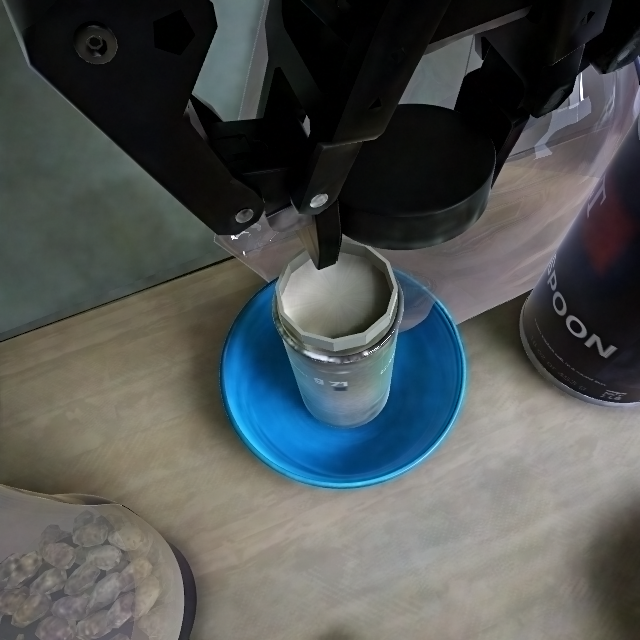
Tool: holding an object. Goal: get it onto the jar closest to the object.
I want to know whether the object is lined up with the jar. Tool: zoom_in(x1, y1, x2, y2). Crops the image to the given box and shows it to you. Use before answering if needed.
zoom_in(160, 20, 520, 380)
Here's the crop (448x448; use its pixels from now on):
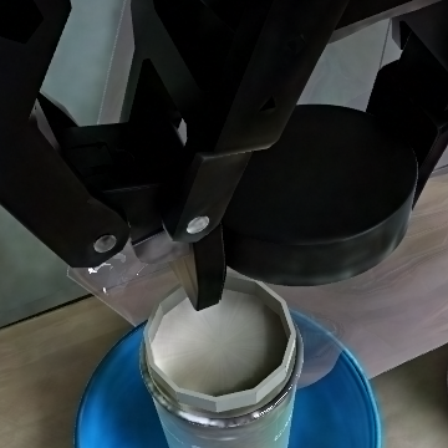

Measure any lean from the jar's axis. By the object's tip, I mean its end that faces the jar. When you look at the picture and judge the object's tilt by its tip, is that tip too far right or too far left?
The tip is too far right.

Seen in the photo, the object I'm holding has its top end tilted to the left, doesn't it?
Yes

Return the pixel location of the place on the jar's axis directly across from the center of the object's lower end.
(211, 252)

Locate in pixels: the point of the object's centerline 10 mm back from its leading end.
(303, 175)

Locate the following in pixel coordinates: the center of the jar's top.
(218, 332)

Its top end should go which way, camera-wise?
Toward the camera.

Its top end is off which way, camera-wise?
Away from the camera.

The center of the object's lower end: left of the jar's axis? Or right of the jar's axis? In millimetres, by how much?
Right, 21.7 mm

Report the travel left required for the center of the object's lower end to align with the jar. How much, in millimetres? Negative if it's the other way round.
+21.7

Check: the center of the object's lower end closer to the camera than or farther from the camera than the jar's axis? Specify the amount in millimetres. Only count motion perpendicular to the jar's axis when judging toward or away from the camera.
Farther, 12.9 mm

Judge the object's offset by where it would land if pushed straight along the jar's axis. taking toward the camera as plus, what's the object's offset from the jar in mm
-12.9 mm

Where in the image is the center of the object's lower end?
(302, 209)

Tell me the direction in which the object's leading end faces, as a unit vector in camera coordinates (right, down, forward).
[0.13, 0.56, 0.82]
